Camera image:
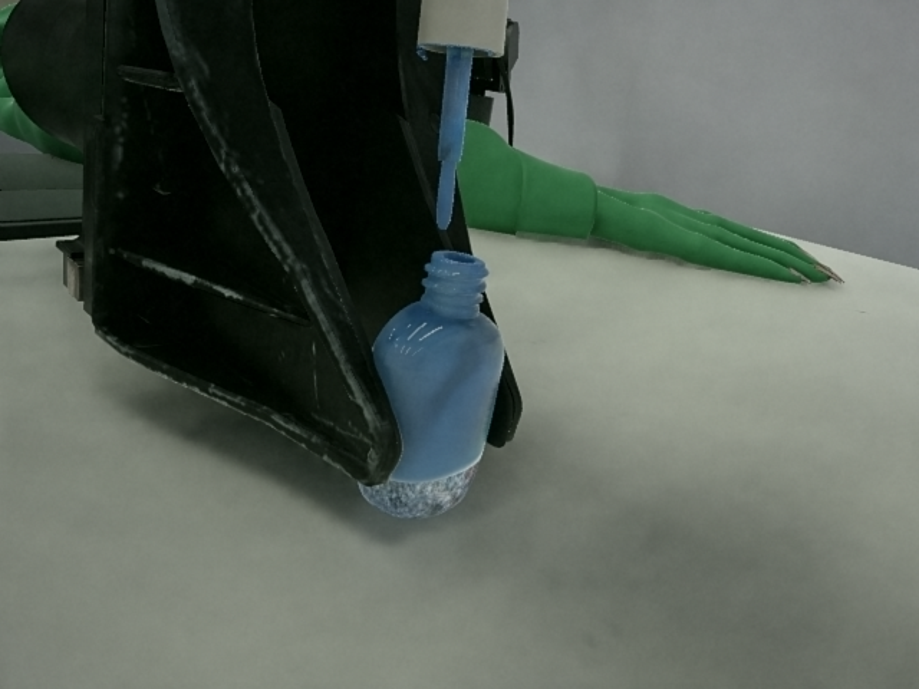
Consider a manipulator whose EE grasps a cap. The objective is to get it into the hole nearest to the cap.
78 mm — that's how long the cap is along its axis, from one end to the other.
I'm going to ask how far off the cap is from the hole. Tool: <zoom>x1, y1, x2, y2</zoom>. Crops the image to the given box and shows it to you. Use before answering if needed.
<zoom>340, 30, 600, 290</zoom>
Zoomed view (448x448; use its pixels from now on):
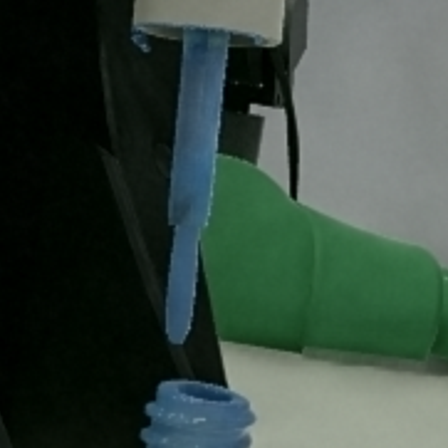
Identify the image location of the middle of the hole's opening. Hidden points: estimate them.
[204, 393]
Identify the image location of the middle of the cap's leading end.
[176, 342]
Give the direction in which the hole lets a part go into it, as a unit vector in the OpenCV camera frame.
[-0.18, 0.92, 0.34]
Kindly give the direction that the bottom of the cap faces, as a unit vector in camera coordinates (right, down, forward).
[-0.11, 0.96, 0.28]
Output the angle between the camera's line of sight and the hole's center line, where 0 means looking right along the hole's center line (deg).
77 degrees
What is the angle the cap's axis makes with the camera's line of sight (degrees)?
83 degrees
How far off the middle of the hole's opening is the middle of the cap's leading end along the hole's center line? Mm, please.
3.3 mm
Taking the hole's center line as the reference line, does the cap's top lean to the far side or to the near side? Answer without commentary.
far side
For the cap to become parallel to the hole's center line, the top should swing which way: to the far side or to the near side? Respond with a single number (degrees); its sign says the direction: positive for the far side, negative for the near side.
-4
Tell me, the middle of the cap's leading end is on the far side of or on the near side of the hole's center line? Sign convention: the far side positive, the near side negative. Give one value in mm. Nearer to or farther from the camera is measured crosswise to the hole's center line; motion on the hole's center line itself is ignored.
9.1
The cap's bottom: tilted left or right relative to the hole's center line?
right
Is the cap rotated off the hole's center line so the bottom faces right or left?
right
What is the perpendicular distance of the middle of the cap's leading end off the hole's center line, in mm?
10.1 mm
